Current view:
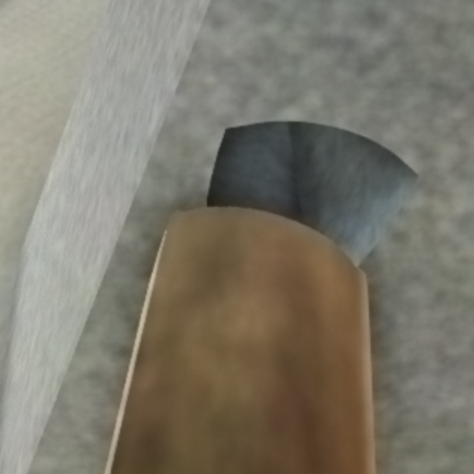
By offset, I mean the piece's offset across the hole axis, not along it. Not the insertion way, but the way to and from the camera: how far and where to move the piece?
3.8 mm farther from the camera
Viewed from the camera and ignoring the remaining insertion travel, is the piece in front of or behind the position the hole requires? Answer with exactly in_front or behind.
in_front
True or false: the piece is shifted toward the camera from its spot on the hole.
True
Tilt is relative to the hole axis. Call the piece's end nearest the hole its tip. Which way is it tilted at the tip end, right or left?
right
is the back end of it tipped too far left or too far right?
left
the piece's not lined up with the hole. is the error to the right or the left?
to the left
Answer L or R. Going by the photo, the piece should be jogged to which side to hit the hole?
R
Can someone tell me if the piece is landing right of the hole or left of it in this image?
It's landing left of it.
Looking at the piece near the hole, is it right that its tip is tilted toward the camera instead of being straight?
No
